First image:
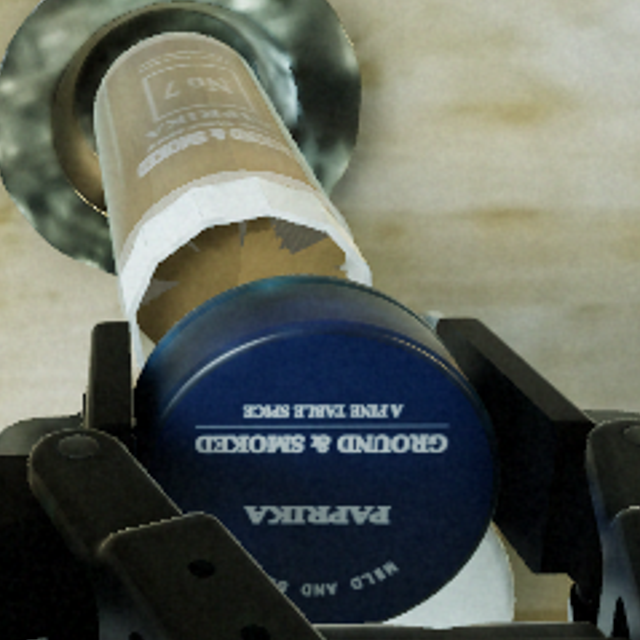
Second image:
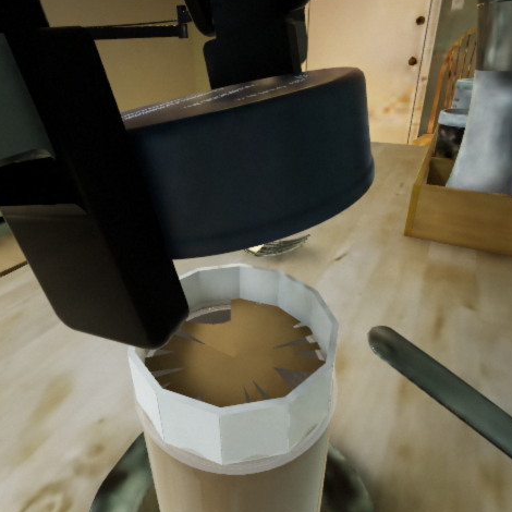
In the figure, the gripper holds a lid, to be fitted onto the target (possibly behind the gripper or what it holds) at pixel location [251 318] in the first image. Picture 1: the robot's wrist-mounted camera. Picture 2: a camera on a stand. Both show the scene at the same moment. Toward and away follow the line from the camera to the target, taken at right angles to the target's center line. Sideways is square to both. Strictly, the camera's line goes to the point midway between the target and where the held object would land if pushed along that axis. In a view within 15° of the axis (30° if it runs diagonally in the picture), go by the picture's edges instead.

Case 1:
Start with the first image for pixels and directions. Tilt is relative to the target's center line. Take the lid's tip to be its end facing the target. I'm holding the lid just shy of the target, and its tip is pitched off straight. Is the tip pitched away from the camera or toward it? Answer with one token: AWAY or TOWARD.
AWAY

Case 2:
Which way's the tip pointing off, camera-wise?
Away from the camera.

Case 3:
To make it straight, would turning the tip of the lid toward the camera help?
Yes
